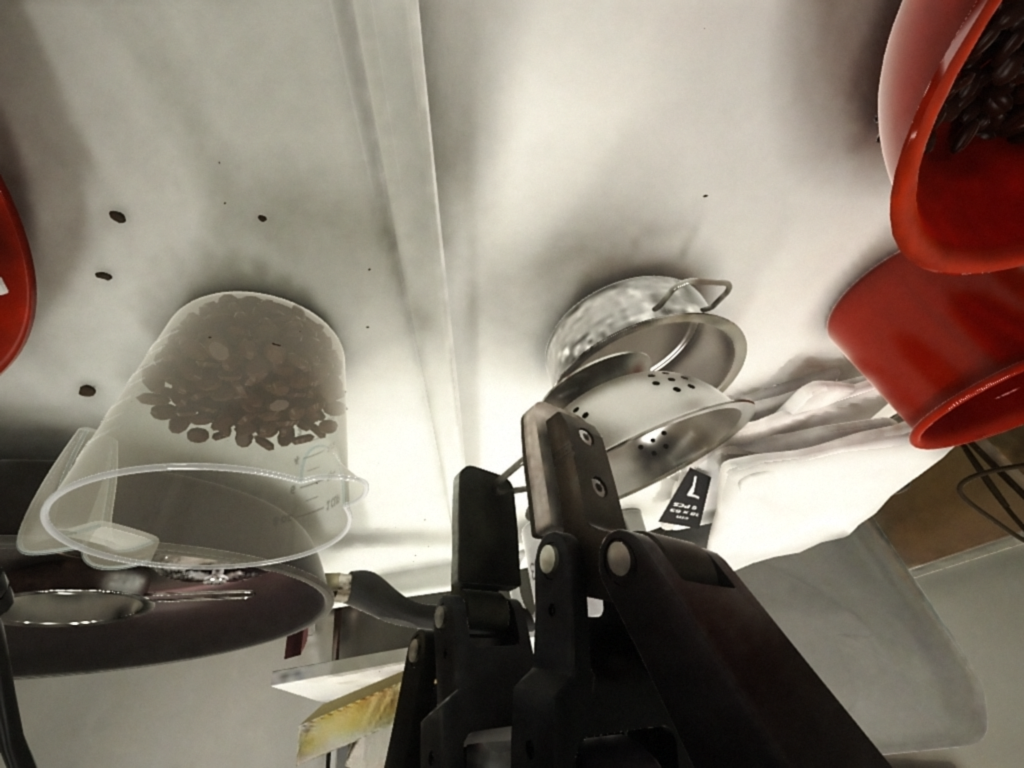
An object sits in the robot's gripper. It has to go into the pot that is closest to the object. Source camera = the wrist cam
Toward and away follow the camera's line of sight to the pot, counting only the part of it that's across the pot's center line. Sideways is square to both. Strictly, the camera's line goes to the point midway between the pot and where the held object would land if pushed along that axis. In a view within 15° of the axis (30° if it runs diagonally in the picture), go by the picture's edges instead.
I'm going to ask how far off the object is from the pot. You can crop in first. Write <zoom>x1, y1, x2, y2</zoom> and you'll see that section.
<zoom>320, 60, 810, 550</zoom>
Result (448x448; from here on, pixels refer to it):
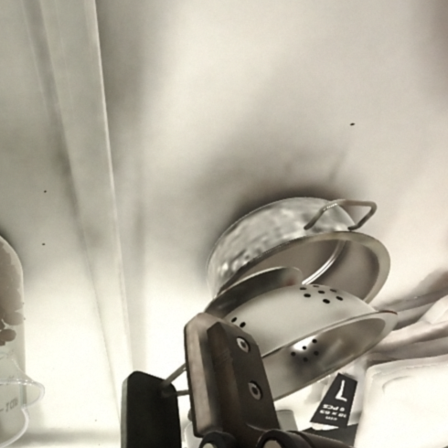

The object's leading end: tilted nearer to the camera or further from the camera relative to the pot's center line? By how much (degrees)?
Nearer, 12°

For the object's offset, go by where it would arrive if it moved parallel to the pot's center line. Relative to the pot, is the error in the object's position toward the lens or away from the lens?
Toward the lens

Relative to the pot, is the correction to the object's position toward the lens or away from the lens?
Away from the lens

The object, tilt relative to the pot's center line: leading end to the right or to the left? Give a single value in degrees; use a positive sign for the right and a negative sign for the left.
-7

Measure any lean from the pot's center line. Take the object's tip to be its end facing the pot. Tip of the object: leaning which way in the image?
Left

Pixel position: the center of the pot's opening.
[297, 301]

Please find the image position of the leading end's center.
[250, 302]

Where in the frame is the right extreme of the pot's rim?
[381, 268]

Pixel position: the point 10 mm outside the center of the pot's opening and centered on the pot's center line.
[304, 315]

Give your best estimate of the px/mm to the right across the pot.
1.9

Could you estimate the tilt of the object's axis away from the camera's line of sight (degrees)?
68°

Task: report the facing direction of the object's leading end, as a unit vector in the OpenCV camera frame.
[-0.37, -0.80, 0.47]

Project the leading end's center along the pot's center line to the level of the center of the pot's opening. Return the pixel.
[246, 291]
